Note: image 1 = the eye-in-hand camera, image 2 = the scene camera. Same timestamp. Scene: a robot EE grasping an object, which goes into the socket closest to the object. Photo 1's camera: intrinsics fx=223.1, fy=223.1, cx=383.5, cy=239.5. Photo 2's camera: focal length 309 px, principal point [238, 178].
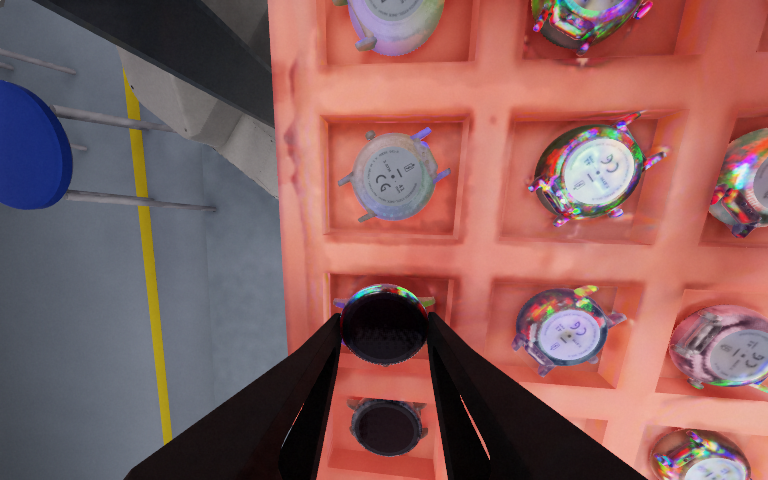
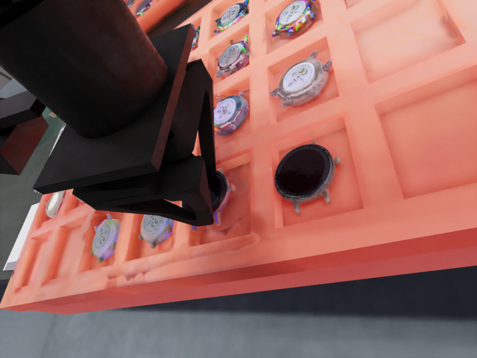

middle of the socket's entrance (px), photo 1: [384, 325]
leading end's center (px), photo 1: [384, 316]
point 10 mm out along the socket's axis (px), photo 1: [383, 336]
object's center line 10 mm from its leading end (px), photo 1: [383, 328]
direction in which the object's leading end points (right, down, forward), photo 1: [0.03, -0.25, 0.97]
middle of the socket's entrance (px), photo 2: [220, 199]
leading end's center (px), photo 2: [210, 199]
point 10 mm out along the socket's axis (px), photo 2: [212, 193]
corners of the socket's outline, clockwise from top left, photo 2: [197, 172], [250, 151], [250, 234], [188, 248]
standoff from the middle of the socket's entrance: 3 mm
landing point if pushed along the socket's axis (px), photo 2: [213, 201]
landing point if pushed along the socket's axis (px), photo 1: [385, 313]
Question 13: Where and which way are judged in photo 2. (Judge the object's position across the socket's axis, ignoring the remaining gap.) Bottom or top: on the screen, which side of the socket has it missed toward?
bottom
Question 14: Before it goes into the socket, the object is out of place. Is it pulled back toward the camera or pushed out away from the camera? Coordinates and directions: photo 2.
Pushed out
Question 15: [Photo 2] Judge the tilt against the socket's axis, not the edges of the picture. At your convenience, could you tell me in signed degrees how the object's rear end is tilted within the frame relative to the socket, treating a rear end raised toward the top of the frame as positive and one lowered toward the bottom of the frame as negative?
+5°
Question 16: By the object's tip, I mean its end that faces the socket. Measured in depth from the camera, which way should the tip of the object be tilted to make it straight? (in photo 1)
Away from the camera
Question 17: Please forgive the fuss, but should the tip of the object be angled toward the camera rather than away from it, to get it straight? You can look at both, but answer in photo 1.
No
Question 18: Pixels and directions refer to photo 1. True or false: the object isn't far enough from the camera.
True
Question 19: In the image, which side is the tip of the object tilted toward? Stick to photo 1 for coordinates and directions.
Left
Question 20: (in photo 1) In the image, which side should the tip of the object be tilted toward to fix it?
Right
